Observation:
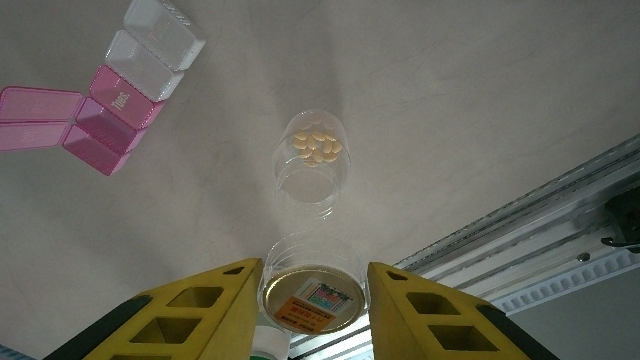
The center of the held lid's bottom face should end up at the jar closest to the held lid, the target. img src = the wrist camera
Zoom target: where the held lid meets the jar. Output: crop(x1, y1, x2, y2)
crop(220, 110, 430, 320)
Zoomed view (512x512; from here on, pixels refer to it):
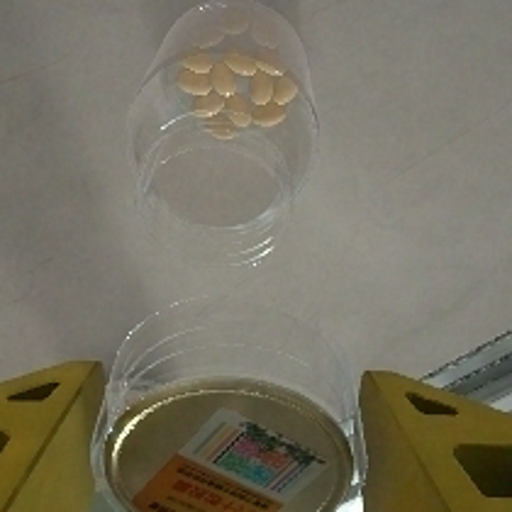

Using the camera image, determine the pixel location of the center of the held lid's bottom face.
[232, 389]

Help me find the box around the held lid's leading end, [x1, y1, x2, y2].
[112, 293, 354, 470]

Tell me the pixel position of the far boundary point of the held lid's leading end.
[222, 470]

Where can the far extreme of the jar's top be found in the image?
[206, 274]

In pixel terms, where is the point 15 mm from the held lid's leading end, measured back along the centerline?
[227, 473]

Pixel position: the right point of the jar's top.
[291, 219]

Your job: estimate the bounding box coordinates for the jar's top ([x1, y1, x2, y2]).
[132, 139, 291, 274]

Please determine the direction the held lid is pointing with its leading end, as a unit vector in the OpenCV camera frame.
[0.03, -0.45, 0.89]

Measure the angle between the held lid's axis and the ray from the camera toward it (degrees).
47°

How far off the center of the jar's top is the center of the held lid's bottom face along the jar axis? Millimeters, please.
38.2 mm

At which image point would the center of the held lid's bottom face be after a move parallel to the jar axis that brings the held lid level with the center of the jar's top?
[241, 250]

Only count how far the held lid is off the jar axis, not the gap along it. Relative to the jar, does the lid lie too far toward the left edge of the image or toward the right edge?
It lies too far toward the right edge.

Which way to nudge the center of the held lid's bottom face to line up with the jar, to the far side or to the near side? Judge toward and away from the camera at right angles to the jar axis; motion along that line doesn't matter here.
near side

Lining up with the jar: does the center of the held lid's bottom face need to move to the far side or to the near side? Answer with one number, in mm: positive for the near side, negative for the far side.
+9.1
